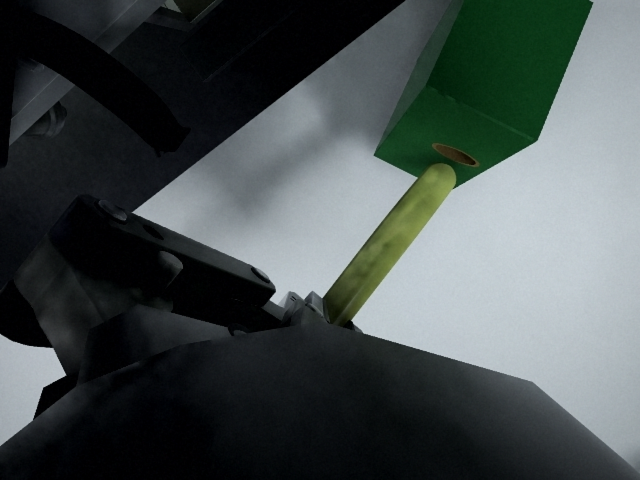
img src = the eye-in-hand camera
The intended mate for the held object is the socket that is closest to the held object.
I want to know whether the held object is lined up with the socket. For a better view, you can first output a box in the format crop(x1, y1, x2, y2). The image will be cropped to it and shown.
crop(340, 120, 530, 310)
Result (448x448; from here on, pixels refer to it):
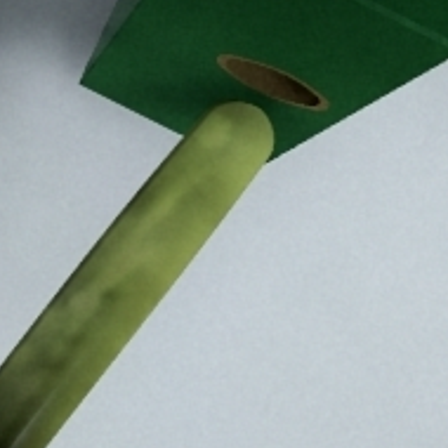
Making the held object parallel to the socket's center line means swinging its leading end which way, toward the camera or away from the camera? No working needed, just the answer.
away
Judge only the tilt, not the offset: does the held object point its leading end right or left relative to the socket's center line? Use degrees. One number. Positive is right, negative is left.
14
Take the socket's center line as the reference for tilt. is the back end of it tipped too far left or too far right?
left
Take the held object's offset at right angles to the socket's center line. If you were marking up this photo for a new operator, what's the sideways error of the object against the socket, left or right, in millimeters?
Left, 0.8 mm
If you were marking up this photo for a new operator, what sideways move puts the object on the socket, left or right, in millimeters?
Right, 0.8 mm
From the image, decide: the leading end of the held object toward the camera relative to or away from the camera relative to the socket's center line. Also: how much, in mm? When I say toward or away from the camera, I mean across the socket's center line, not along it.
6.8 mm away
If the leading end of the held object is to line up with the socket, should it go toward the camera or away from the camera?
toward
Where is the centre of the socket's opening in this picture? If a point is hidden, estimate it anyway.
(272, 82)
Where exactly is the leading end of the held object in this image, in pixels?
(254, 113)
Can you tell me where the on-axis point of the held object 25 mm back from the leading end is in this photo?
(161, 231)
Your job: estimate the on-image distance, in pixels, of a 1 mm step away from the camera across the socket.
2.8
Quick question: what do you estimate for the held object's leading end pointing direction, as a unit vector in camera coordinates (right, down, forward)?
[0.62, -0.78, 0.07]
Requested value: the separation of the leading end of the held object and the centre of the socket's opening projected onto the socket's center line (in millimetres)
2.9
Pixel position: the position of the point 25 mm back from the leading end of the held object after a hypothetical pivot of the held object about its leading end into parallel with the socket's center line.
(195, 248)
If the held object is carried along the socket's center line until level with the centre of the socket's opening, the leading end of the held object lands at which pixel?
(260, 97)
